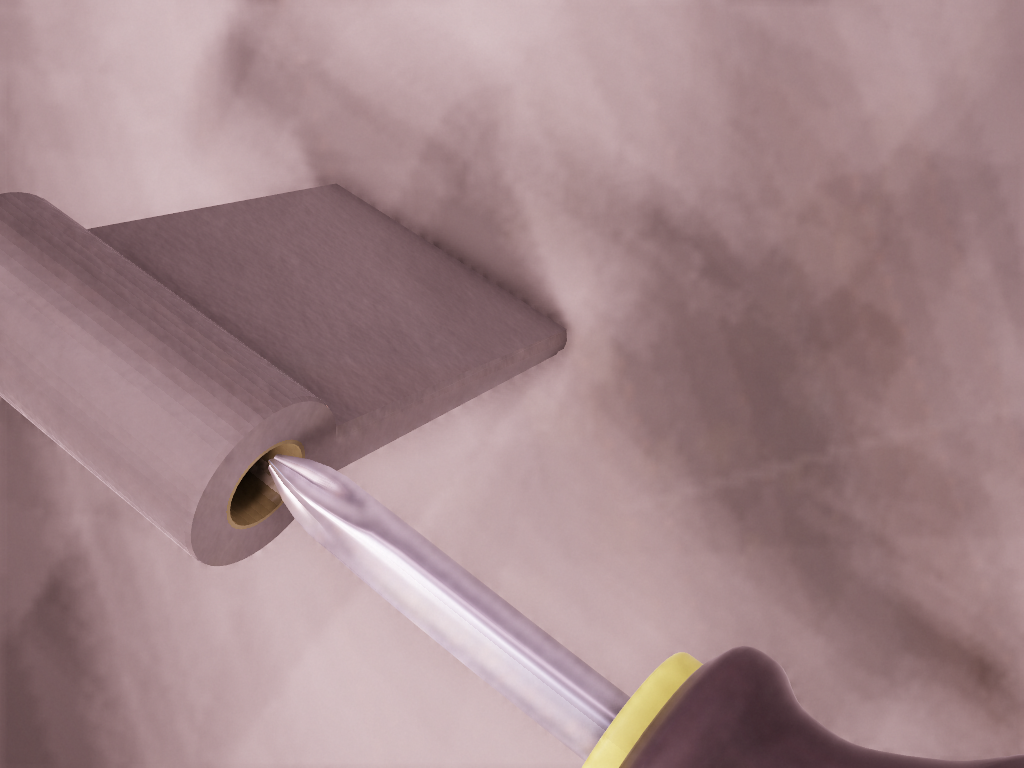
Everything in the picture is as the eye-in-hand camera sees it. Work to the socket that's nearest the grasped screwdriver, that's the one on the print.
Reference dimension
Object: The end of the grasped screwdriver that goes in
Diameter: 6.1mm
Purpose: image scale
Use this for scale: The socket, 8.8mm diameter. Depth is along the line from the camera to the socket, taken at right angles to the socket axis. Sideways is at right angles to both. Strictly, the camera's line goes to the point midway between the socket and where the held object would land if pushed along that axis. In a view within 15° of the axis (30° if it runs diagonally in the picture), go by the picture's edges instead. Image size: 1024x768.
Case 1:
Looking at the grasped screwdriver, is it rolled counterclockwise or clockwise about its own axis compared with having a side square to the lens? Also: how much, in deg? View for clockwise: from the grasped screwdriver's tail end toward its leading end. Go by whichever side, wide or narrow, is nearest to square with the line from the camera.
30° clockwise
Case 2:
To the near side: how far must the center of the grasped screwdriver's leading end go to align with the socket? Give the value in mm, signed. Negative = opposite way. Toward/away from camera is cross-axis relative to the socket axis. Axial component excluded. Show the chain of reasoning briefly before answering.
Leading end at (273, 461), socket at (267, 484)
Gap along the axis ≈ 0.2 mm
Pushed straight in, it lands at (271, 460)
Its miss has a component of 11.8 px to the near side
Scale that way ≈ 5.29 px/mm
Offset = 11.8 / 5.29 = 2.2 mm
Answer: -2.2
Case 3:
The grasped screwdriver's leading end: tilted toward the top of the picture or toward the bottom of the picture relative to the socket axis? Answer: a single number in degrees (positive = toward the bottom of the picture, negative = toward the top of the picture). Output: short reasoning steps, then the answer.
Leading end at (273, 461)
30 mm back along its center line: (531, 669)
If it were straight, that would be at (535, 663)
The difference has a component of 7.2 px toward the bottom of the picture
At about 12.65 px/mm, that's 7.2 / 12.65 = 0.6 mm
Its tail end leans asin(0.6 / 30) = 1° that way, so its leading end points toward the top of the picture
Answer: -1
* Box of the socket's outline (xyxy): [230, 443, 302, 525]
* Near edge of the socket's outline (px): (247, 470)
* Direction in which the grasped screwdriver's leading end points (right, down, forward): [-0.76, -0.53, 0.37]
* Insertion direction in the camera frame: [-0.77, -0.52, 0.37]
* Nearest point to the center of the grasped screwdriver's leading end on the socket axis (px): (268, 485)
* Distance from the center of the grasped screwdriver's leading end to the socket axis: 3.0 mm
